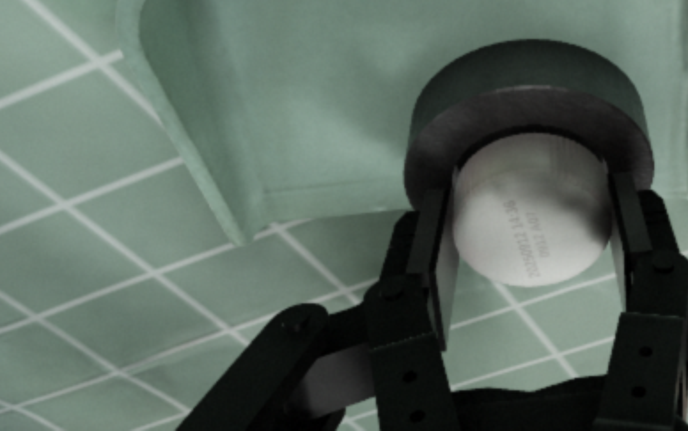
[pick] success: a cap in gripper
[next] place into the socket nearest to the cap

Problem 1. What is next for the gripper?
Tilt the cap's rear end 5 degrees away from the camera, pivoting on its leading end. Then slide it straight in.
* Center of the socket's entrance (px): (531, 181)
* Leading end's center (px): (532, 191)
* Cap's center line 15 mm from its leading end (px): (533, 233)
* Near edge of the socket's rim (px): (529, 124)
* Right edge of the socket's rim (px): (607, 177)
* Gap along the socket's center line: 4 mm
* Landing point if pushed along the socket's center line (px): (532, 180)
